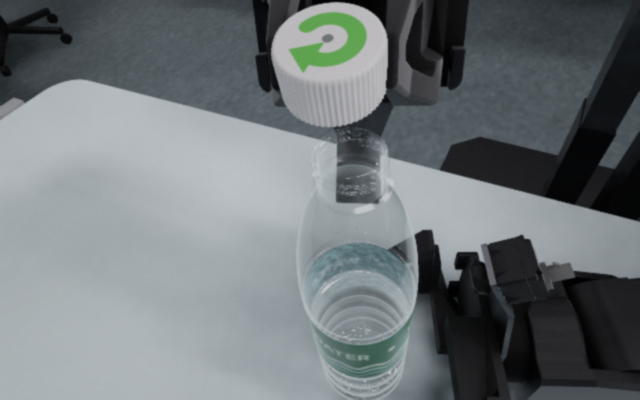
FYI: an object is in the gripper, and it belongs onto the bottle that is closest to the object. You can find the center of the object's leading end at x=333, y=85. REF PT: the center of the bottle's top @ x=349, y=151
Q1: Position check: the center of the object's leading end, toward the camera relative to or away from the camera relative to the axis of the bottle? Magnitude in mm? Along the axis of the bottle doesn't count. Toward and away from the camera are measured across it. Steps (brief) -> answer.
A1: Leading end at x=333, y=85, bottle at x=349, y=151
Gap along the axis ≈ 30.8 mm
Pushed straight on, it lands at x=340, y=159
Its miss has a component of 7.3 px toward the camera
Scale that way ≈ 1.93 px/mm
Offset = 7.3 / 1.93 = 3.8 mm
Final answer: toward, 3.8 mm
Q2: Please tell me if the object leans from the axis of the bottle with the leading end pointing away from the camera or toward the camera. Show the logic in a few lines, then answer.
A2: If it were straight, the object would be seen about 56° from end-on
It's seen about 44° from end-on
Its top leans 56 - 44 = 12° toward the camera, so its leading end points away from the camera
Final answer: away
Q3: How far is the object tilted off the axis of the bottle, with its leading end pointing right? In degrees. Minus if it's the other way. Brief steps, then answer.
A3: Leading end at x=333, y=85
10 mm back along its center line: x=330, y=59
If it were straight, that would be at x=331, y=54
The difference has a component of 1.1 px left
At about 3.6 px/mm, that's 1.1 / 3.6 = 0.3 mm
Its top leans asin(0.3 / 10) = 2° that way, so its leading end points right
Final answer: +2
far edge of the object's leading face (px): x=331, y=47
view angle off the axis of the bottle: 47 degrees
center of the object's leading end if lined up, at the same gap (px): x=344, y=76
